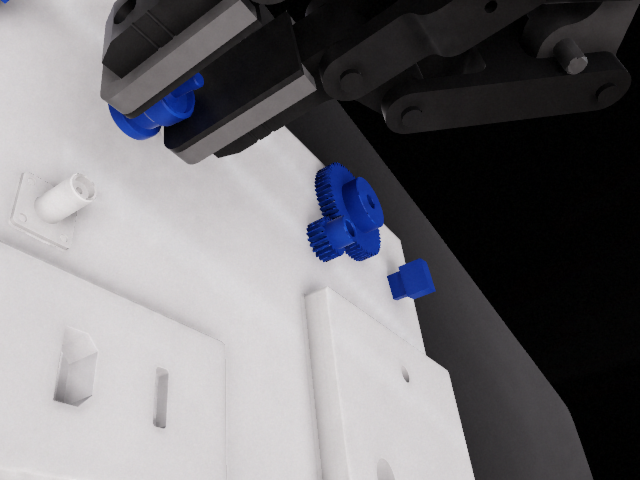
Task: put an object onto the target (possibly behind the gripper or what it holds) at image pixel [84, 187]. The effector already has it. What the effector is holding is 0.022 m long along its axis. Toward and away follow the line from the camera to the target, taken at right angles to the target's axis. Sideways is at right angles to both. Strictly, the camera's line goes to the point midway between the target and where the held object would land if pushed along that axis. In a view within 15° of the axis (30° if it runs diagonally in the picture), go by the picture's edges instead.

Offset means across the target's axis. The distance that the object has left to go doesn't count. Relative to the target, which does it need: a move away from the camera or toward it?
away
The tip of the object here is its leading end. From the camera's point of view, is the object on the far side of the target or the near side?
The near side
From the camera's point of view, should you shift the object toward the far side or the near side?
The far side
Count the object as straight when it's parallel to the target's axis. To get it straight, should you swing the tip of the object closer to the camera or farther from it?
closer
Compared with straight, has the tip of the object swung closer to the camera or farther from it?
farther
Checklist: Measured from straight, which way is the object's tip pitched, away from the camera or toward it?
The tip is pitched 8° away from the camera.
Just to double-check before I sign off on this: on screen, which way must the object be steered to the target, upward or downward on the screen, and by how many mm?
Downward, 9.0 mm
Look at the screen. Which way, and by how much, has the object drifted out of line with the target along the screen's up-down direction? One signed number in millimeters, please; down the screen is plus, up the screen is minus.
-9.0 mm
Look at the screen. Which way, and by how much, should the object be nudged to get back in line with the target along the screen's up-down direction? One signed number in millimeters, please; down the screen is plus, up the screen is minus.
+9.0 mm
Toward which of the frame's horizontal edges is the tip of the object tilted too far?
Toward the top edge
